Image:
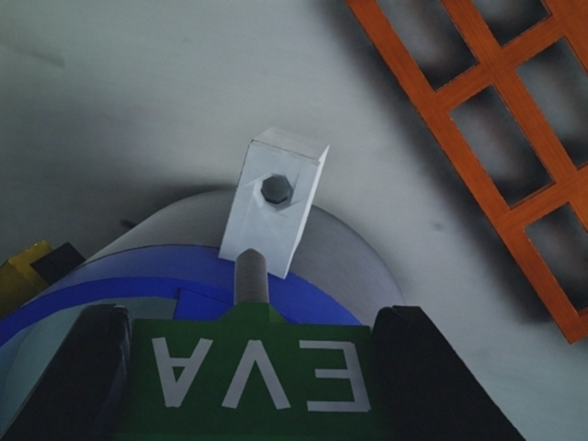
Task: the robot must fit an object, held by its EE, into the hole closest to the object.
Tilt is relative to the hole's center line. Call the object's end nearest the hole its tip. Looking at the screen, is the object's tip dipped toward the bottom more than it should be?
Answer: No
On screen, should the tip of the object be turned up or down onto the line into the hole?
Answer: down
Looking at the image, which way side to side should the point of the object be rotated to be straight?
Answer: Right
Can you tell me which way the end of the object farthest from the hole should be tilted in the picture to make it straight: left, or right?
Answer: Left
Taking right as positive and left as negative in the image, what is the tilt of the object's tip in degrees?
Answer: -12°
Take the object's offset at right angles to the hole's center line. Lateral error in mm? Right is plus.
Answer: 1.7 mm
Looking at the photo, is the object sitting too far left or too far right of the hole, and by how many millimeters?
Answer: Too far right, 1.7 mm
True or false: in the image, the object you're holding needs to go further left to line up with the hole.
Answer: True
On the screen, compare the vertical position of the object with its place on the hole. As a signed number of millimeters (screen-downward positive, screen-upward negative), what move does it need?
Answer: -4.5 mm
